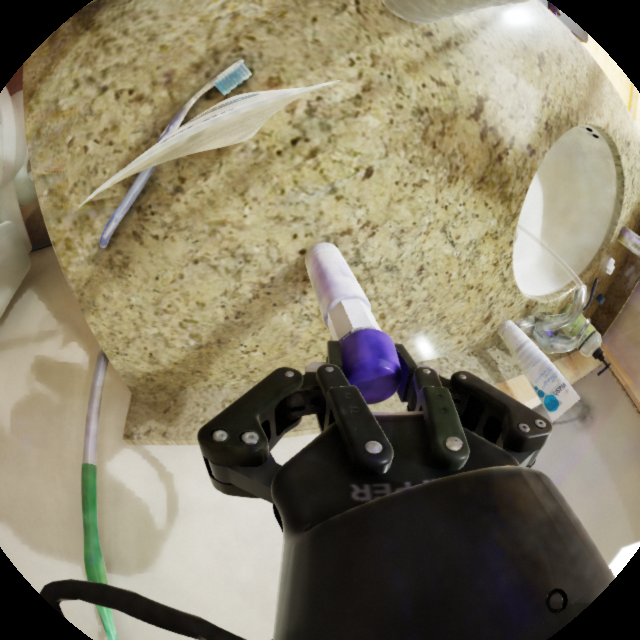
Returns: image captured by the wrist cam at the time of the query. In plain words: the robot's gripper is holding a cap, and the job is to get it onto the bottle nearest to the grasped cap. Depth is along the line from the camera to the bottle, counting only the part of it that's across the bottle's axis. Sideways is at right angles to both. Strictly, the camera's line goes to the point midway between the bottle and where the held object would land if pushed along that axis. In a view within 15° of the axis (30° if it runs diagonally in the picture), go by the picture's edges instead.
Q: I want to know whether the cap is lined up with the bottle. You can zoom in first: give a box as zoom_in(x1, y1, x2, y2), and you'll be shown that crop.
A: zoom_in(330, 310, 430, 410)
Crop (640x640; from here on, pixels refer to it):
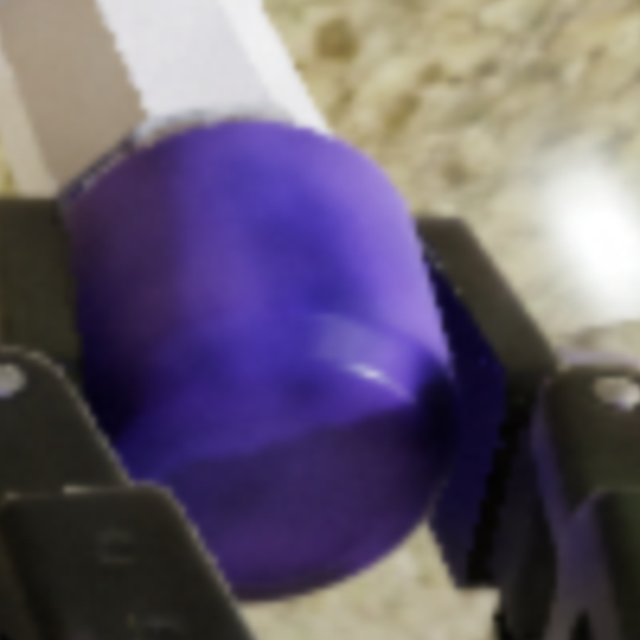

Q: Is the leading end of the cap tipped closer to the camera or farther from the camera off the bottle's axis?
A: farther

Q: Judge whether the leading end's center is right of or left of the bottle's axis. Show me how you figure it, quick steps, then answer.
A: Leading end at [229, 258], bottle at [193, 213]
Gap along the axis ≈ 6.4 mm
Pushed straight on, it lands at [208, 211]
Its miss has a component of 14.6 px right
Scale that way ≈ 9.99 px/mm
Offset = 14.6 / 9.99 = 1.5 mm
=> right

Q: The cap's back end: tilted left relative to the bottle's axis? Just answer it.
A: yes

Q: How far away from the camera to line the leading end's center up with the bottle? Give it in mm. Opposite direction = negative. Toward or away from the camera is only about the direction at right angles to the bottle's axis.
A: -0.7
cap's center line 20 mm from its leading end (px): [256, 408]
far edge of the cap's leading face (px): [274, 376]
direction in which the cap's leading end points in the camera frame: [0.01, -0.58, 0.81]
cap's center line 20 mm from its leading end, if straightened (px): [299, 419]
